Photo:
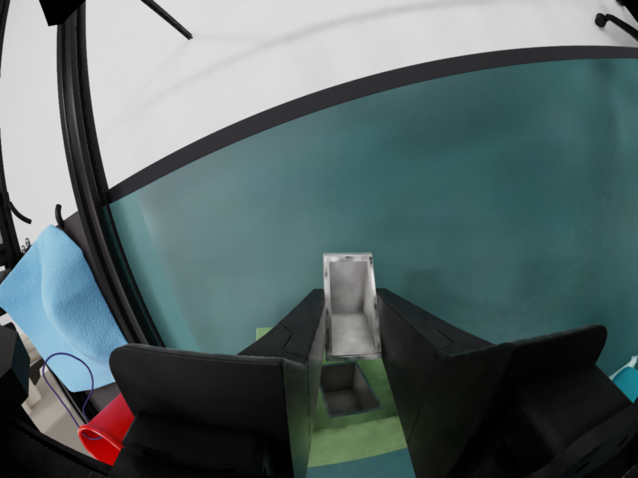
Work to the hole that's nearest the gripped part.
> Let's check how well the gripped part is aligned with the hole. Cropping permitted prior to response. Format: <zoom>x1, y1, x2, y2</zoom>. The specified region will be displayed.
<zoom>200, 238, 440, 478</zoom>
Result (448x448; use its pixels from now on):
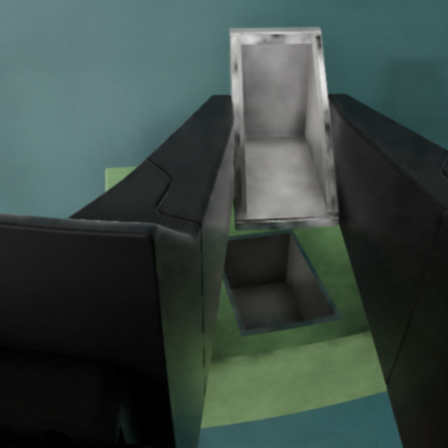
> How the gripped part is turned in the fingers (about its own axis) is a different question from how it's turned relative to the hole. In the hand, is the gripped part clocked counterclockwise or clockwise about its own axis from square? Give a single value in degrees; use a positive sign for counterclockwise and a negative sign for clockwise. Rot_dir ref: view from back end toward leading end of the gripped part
0.8
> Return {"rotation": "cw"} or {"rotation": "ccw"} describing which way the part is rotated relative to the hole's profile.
{"rotation": "cw"}
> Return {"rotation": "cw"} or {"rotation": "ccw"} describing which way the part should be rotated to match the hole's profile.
{"rotation": "ccw"}
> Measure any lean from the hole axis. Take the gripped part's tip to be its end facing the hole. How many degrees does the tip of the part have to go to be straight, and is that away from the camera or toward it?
5.9°, toward the camera
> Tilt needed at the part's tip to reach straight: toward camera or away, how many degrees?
Toward, 5.9°
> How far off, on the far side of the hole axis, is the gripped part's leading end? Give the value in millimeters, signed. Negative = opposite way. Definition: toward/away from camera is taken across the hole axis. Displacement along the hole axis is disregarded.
-2.2
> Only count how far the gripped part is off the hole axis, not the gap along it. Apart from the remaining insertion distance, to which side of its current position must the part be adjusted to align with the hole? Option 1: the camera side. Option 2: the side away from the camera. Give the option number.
2
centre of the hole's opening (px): [270, 276]
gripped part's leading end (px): [278, 181]
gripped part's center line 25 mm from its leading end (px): [283, 68]
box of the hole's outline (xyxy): [215, 232, 335, 330]
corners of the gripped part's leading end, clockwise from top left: [229, 142], [310, 139], [338, 227], [235, 233]
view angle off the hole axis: 50.6°
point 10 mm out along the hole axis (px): [272, 241]
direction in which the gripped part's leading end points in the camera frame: [0.00, 0.96, 0.29]
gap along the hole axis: 26.8 mm
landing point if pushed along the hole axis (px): [271, 282]
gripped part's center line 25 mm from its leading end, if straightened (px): [283, 63]
